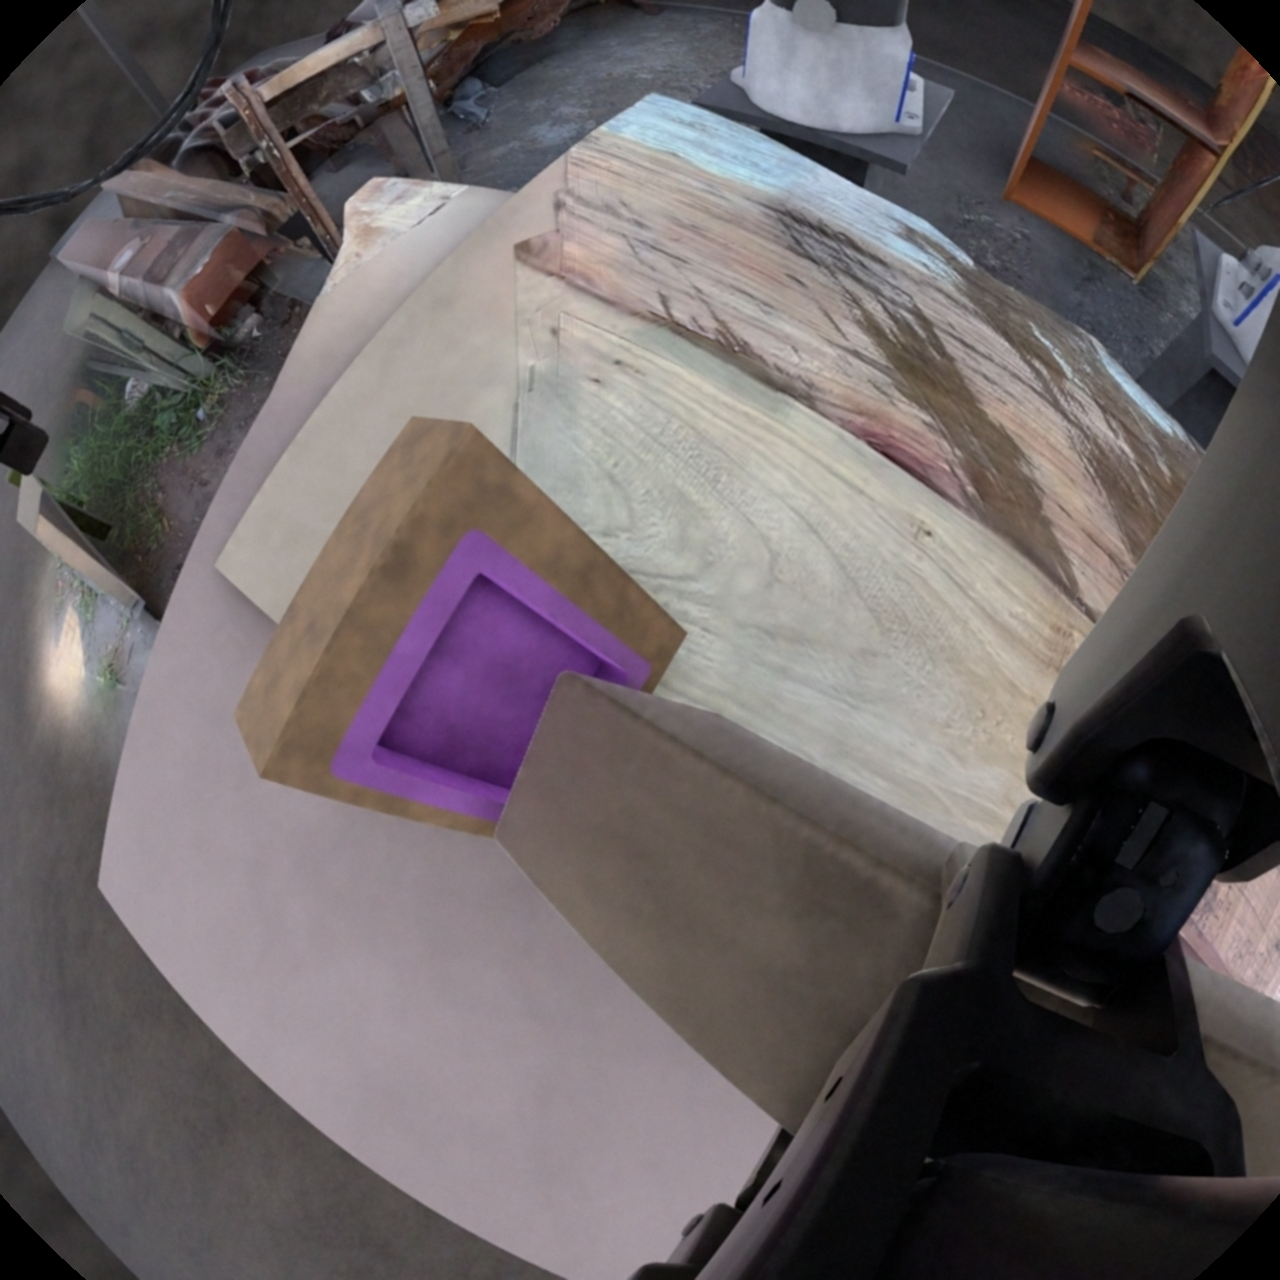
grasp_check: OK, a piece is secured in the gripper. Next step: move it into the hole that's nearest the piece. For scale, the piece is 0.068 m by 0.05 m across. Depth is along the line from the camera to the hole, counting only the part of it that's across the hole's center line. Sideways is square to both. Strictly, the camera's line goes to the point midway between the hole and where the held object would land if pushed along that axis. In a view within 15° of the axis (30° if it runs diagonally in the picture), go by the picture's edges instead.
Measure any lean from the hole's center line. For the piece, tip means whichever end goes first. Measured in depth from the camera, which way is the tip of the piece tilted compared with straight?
Away from the camera
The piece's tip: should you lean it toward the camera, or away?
toward
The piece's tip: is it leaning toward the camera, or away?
away
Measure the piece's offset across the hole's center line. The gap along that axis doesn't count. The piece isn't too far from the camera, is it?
Yes, it is.
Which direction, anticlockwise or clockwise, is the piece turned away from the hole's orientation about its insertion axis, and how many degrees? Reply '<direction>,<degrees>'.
anticlockwise,12.0
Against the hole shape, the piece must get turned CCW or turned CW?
CW
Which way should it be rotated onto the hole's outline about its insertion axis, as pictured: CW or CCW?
CW
